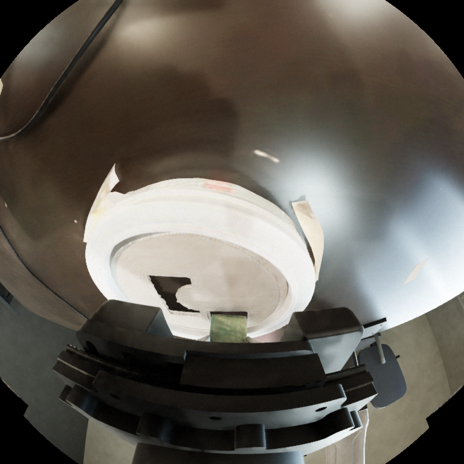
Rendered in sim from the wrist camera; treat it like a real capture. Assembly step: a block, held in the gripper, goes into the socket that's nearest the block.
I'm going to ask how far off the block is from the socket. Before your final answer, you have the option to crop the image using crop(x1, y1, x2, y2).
crop(180, 260, 280, 360)
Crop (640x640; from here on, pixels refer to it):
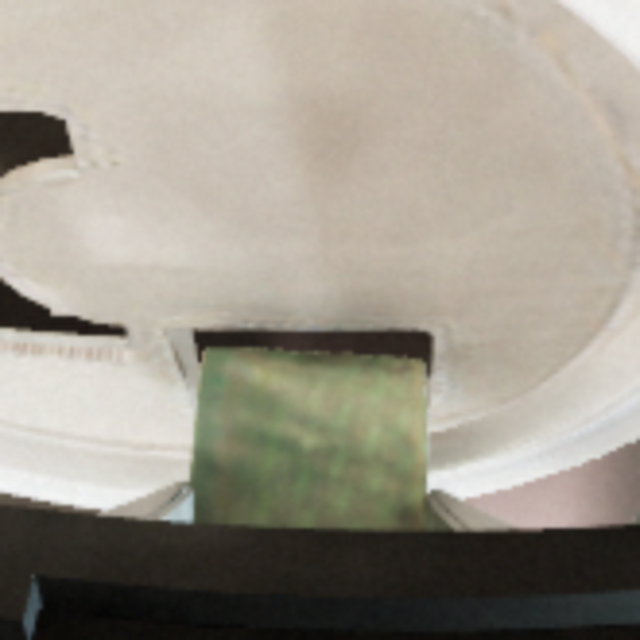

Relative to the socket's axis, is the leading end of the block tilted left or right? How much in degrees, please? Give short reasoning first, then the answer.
Leading end at (309, 393)
20 mm back along its center line: (303, 522)
If it were straight, that would be at (304, 522)
The difference has a component of 0.2 px left
At about 7.53 px/mm, that's 0.2 / 7.53 = 0.0 mm
Its rear end leans asin(0.0 / 20) = 0° that way
Answer: 0°

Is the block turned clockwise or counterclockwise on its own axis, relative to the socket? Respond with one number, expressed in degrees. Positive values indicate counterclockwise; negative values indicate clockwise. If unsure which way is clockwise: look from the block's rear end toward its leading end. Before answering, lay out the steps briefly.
Across its leading end, its midline runs from (204, 385) to (414, 397)
Matched to the socket, that would run from (205, 391) to (415, 392)
So it's rolled about 7° clockwise
Answer: -7

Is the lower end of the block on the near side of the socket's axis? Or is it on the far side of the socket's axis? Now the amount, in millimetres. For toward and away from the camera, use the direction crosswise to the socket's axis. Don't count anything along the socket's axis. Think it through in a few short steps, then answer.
Leading end at (309, 393), socket at (307, 382)
Gap along the axis ≈ 3.4 mm
Pushed straight in, it lands at (310, 371)
Its miss has a component of 10.4 px to the near side
Scale that way ≈ 2.79 px/mm
Offset = 10.4 / 2.79 = 3.7 mm
Answer: 3.7 mm to the near side

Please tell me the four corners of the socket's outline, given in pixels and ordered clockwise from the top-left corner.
(161, 327), (434, 328), (433, 424), (199, 423)

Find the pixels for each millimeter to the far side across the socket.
2.7

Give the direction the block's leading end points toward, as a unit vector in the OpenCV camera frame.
[0.03, -0.63, 0.78]
